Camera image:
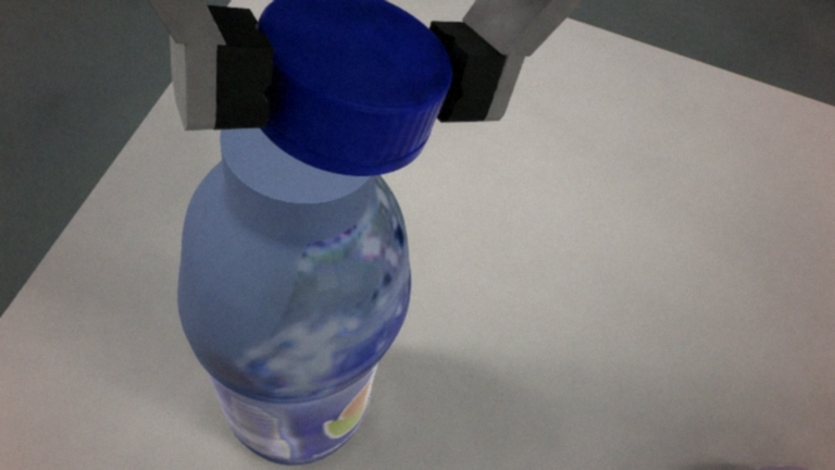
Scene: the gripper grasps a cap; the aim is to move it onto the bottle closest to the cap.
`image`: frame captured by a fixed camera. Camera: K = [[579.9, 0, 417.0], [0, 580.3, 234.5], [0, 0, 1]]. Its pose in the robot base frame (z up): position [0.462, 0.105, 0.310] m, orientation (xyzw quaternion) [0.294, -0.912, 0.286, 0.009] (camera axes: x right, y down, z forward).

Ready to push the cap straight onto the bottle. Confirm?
No. Tilt the cap's upper end 7 degrees left and 6 degrees towards the camera, pivoting on its bottom. Move the cap 8.3 mm left and 5.7 mm towards the camera. Then guide it straight on.
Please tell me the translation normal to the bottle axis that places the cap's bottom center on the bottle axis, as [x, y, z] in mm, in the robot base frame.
[3.6, 9.4, 0.0]
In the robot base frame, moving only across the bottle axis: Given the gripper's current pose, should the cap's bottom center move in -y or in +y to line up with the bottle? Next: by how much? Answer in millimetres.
9.4 mm +y
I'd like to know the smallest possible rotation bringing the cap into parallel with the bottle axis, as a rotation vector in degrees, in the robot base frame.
[-9, 2, 0]
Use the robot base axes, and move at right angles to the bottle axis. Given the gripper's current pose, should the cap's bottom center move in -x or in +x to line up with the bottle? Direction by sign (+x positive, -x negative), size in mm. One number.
3.6
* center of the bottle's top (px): [301, 141]
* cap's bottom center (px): [341, 109]
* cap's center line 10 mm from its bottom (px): [351, 73]
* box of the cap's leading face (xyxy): [247, 51, 427, 176]
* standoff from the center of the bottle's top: 5.4 mm
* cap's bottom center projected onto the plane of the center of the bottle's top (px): [339, 125]
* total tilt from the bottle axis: 10 degrees
